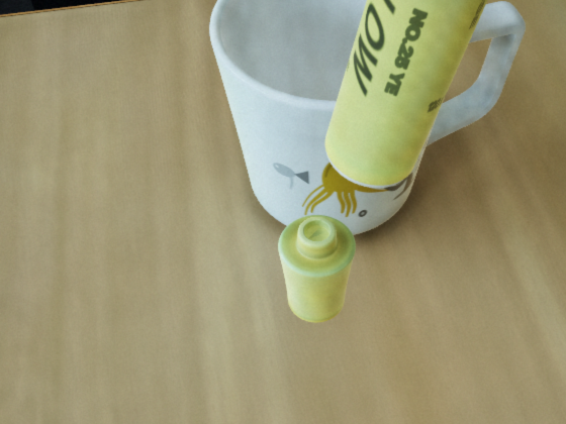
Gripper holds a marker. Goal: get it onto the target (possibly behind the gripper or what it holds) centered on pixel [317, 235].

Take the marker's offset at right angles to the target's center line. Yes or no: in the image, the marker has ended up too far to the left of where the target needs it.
No

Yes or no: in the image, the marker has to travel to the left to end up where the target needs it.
Yes

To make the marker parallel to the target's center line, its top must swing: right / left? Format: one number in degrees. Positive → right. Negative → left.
-11

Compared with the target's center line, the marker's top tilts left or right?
right

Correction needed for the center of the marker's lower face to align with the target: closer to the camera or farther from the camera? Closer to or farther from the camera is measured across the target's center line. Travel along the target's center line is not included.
farther

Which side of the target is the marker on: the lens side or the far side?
the lens side

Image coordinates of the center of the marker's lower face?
(368, 155)

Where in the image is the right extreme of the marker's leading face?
(412, 163)

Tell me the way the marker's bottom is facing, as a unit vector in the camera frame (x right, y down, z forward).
[-0.18, 0.53, 0.83]

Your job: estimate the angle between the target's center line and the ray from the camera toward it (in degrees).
38

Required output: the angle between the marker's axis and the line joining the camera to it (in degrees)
47

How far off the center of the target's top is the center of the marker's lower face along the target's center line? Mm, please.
28.4 mm

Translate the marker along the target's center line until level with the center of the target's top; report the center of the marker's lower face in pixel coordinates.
(359, 241)
